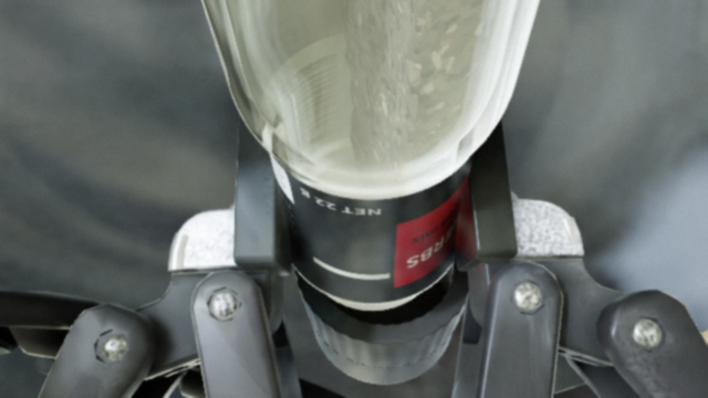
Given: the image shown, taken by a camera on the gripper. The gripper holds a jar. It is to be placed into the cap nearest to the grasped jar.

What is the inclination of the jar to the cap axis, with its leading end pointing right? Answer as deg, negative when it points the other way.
0
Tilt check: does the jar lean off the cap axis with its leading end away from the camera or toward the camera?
Away
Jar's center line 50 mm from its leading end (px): x=372, y=110
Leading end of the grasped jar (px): x=371, y=246
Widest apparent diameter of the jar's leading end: 135 px
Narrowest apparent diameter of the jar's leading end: 120 px
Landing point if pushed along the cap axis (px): x=371, y=249
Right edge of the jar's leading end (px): x=439, y=248
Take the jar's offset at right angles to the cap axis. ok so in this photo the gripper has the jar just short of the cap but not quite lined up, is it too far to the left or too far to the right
too far to the left
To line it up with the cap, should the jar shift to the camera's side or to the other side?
the camera's side
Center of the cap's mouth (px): x=384, y=258
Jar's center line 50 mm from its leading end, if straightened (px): x=373, y=94
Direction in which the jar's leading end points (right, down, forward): [0.03, 0.54, 0.84]
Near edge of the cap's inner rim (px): x=382, y=332
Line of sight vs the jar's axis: 28°
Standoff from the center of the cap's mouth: 1.4 mm
